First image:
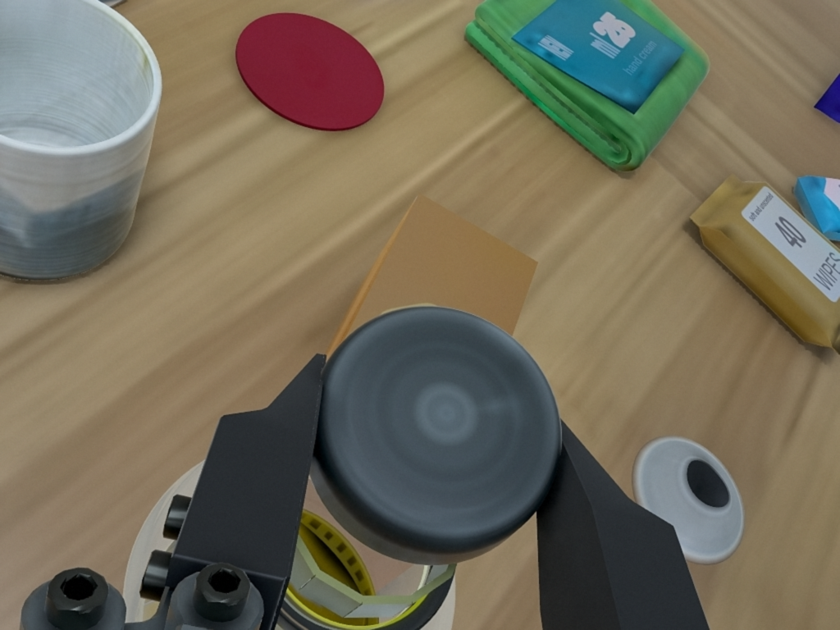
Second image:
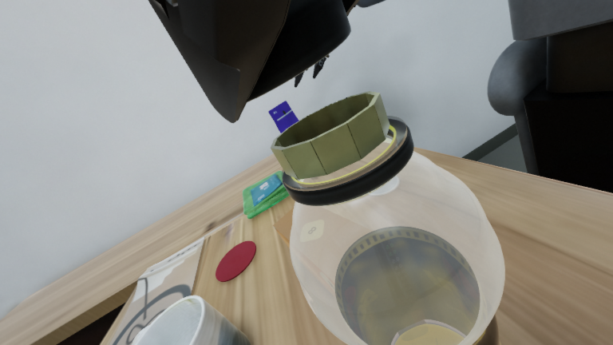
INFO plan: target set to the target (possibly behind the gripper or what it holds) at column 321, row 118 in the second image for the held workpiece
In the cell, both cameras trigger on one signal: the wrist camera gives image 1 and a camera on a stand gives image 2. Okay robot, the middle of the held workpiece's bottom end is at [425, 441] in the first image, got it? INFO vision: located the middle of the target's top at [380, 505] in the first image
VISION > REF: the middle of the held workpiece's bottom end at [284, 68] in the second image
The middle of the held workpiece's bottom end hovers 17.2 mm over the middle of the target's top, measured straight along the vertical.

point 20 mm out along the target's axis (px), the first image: [424, 464]
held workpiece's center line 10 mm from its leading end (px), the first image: [440, 420]
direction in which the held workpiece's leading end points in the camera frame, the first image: [-0.23, 0.44, 0.87]
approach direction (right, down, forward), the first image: [-0.39, 0.50, 0.78]
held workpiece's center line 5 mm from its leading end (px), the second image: [275, 51]
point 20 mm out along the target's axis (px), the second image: [289, 50]
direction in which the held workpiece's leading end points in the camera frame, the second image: [0.45, 0.70, 0.55]
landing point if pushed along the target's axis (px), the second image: [309, 121]
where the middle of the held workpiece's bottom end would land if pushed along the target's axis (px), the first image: [388, 477]
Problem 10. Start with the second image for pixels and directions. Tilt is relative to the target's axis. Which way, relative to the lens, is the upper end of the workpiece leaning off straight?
Toward the lens
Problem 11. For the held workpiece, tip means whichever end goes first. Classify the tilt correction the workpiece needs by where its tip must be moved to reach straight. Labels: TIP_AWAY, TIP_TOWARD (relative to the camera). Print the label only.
TIP_TOWARD
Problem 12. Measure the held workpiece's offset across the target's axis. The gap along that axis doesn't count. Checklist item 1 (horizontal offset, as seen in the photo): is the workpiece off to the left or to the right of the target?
Left
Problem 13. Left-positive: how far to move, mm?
-3.5 mm
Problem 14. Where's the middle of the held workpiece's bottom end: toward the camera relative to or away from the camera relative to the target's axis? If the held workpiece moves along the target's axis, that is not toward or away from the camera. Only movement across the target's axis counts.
away
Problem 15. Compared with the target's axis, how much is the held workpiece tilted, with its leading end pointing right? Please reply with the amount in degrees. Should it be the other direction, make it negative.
1
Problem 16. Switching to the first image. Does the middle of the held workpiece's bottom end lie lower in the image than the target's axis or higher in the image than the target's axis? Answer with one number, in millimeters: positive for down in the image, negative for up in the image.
-5.5
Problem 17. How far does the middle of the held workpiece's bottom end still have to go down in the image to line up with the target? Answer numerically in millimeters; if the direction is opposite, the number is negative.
5.5
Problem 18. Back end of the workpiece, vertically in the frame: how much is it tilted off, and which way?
5°, down
